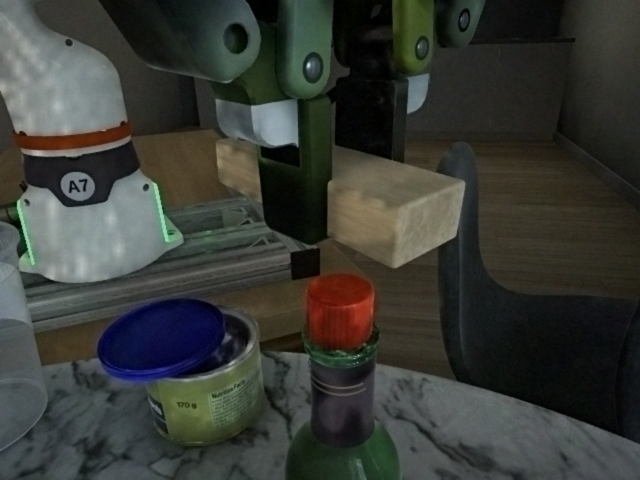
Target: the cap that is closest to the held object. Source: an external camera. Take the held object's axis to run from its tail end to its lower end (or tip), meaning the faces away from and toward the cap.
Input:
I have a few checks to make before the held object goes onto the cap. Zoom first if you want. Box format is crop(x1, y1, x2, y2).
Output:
crop(180, 80, 490, 390)
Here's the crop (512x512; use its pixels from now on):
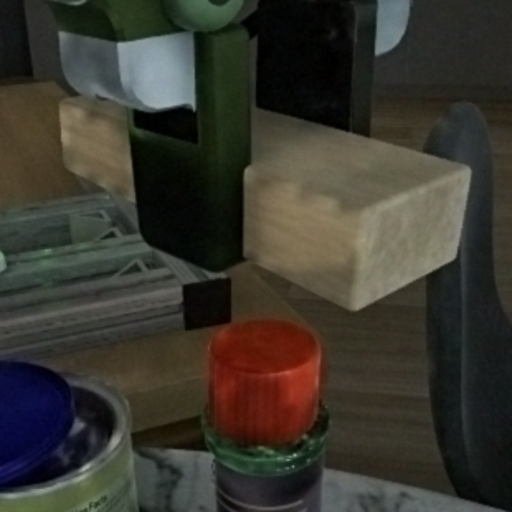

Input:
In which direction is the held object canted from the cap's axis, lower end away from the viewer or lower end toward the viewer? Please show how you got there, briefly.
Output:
If it were straight, the held object would be seen about 69° from end-on
It's seen about 67° from end-on
Its tail end leans 69 - 67 = 2° toward the viewer, so its lower end points away from the viewer
Answer: away

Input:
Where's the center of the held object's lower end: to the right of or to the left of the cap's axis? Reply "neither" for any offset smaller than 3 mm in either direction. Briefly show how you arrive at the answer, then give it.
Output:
Lower end at (236, 213), cap at (264, 343)
Gap along the axis ≈ 30.7 mm
Pushed straight on, it lands at (240, 359)
Its miss has a component of 24.9 px to the left
Scale that way ≈ 5.01 px/mm
Offset = 24.9 / 5.01 = 5.0 mm
Answer: left

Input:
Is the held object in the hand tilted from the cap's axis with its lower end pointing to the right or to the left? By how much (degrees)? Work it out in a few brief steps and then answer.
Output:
Lower end at (236, 213)
10 mm back along its center line: (236, 160)
If it were straight, that would be at (235, 159)
The difference has a component of 1.1 px to the right
At about 5.77 px/mm, that's 1.1 / 5.77 = 0.2 mm
Its tail end leans asin(0.2 / 10) = 1° that way, so its lower end points to the left
Answer: left, 1°

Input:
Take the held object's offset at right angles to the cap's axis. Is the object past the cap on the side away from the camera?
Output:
No
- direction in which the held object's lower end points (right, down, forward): [0.01, 0.89, 0.46]
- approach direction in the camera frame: [0.03, 0.91, 0.42]
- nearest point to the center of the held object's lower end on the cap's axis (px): (263, 201)
